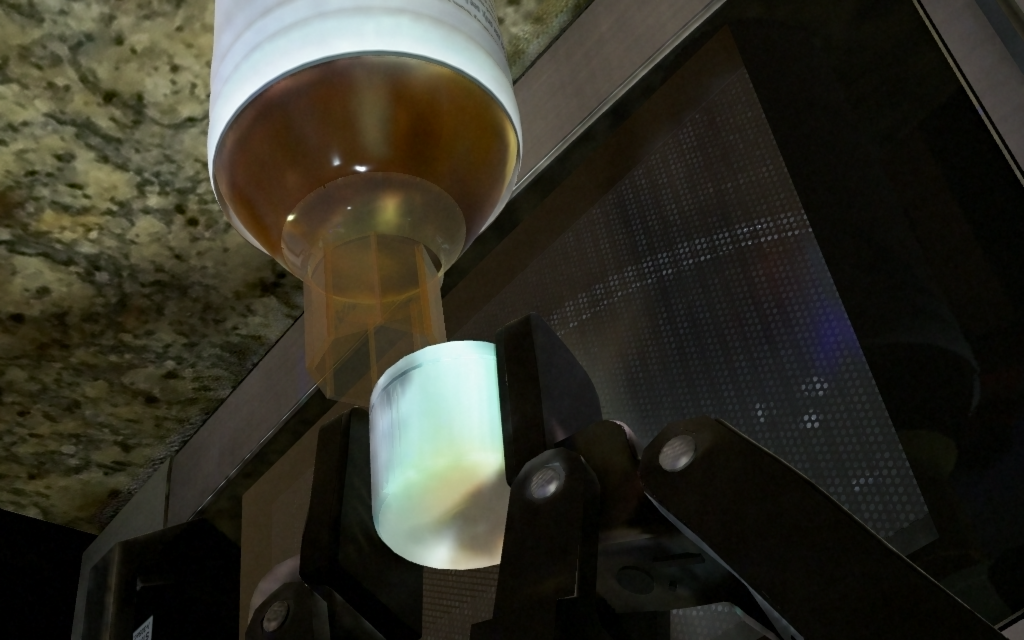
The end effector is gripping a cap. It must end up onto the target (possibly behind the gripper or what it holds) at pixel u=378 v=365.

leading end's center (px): (459, 402)
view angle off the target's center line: 52 deg
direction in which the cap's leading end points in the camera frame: [-0.13, -0.69, 0.71]
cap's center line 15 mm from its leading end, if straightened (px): (469, 477)
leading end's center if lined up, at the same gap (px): (382, 420)
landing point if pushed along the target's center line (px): (451, 348)

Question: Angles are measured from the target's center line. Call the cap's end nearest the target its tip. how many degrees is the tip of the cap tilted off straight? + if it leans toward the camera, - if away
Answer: -5°

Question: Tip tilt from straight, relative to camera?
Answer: 5° away from the camera.

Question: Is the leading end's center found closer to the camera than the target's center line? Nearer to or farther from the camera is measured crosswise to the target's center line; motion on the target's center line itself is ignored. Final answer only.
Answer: yes

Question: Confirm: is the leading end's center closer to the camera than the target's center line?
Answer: yes

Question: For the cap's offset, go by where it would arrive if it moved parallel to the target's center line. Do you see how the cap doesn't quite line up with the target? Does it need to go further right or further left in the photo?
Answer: It needs to go further left.

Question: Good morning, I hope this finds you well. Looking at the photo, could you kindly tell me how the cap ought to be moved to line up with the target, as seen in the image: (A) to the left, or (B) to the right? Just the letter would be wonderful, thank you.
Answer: A
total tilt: 5 deg
